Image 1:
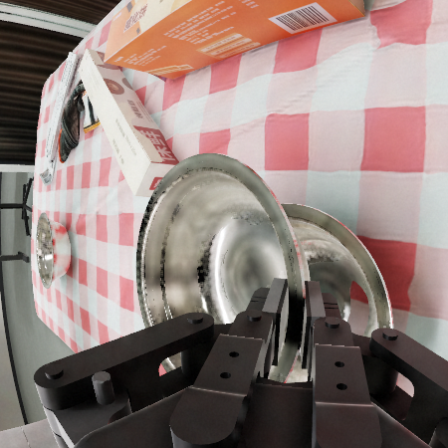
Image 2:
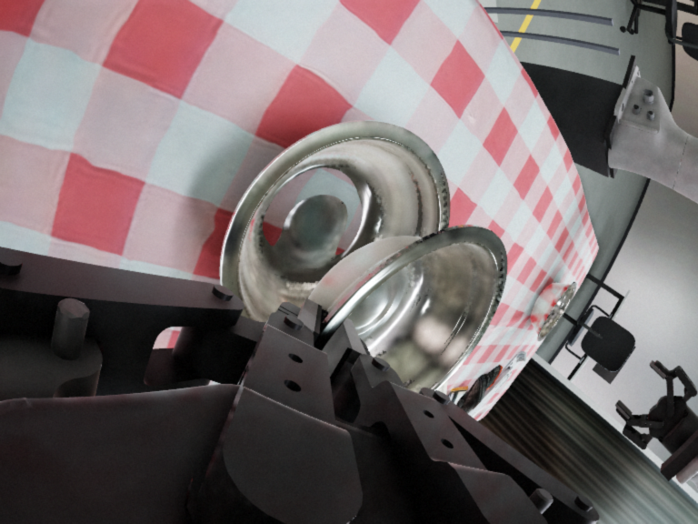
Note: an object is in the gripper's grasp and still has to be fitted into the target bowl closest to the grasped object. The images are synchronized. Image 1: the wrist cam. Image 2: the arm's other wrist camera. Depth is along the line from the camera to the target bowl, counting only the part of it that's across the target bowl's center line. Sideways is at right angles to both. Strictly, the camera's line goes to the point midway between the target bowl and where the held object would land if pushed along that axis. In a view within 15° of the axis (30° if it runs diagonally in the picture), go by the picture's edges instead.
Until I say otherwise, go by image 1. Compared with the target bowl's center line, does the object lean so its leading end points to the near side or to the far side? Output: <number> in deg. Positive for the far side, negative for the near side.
-1

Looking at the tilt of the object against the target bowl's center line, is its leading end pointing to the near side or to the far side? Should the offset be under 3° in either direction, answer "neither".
neither

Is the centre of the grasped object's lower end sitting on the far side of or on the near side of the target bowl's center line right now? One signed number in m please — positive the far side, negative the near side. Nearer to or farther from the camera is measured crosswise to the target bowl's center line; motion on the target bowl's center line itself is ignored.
0.0099

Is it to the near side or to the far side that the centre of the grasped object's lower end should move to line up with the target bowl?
Near side

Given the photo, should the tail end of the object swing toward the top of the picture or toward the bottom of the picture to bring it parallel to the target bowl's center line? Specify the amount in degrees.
Down, 1°

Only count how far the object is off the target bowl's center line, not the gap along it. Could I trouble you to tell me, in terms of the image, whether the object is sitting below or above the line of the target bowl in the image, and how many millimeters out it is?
Above, 26.7 mm

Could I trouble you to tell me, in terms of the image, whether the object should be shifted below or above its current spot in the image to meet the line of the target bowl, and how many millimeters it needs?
Below, 26.7 mm
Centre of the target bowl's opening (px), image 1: (284, 320)
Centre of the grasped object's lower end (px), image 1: (256, 279)
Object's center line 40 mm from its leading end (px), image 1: (202, 286)
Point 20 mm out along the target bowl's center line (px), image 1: (260, 327)
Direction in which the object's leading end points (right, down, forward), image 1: [0.63, -0.05, 0.78]
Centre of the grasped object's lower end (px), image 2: (363, 302)
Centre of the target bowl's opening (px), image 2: (354, 258)
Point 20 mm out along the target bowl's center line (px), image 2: (377, 279)
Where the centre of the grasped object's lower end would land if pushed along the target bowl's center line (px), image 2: (359, 298)
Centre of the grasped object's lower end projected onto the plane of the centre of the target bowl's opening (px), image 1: (261, 278)

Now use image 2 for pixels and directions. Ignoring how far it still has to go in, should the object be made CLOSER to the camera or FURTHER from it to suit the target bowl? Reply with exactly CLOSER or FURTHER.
CLOSER
